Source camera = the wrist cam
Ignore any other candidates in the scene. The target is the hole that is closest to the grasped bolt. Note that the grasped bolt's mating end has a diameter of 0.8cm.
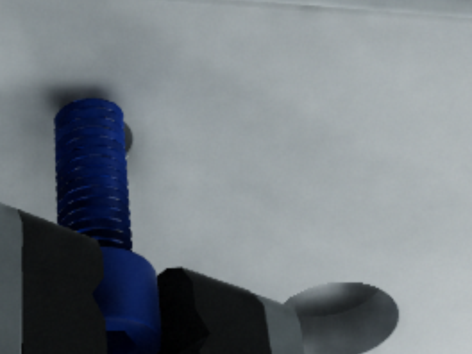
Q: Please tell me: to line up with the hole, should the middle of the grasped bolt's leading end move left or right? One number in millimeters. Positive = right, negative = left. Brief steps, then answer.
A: Leading end at [88, 117], hole at [94, 140]
Gap along the axis ≈ 1.5 mm
Pushed straight in, it lands at [88, 107]
Its miss has a component of 4.1 px left
Scale that way ≈ 8.46 px/mm
Offset = 4.1 / 8.46 = 0.5 mm
=> 0.5

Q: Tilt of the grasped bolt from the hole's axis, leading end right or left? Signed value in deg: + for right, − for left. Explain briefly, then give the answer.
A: Leading end at [88, 117]
20 mm back along its center line: [96, 273]
If it were straight, that would be at [98, 255]
The difference has a component of 3.2 px left
At about 9.53 px/mm, that's 3.2 / 9.53 = 0.3 mm
Its back end leans asin(0.3 / 20) = 1° that way, so its leading end points right
=> 1

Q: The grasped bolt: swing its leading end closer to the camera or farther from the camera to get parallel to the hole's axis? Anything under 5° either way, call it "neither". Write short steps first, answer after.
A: If it were straight, the grasped bolt would be seen about 46° from end-on
It's seen about 55° from end-on
Its back end leans 55 - 46 = 9° farther from the camera, so its leading end points closer to the camera
=> farther

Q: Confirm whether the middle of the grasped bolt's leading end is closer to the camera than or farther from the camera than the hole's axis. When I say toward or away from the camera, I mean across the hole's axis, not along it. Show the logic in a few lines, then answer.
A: Leading end at [88, 117], hole at [94, 140]
Gap along the axis ≈ 1.5 mm
Pushed straight in, it lands at [88, 107]
Its miss has a component of 33.2 px closer to the camera
Scale that way ≈ 5.96 px/mm
Offset = 33.2 / 5.96 = 5.6 mm
=> closer

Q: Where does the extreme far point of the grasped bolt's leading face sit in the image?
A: [90, 137]

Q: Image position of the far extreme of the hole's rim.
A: [96, 166]

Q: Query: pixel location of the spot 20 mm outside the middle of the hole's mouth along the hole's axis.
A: [104, 277]

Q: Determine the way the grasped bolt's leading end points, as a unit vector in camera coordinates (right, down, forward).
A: [-0.02, -0.72, 0.69]
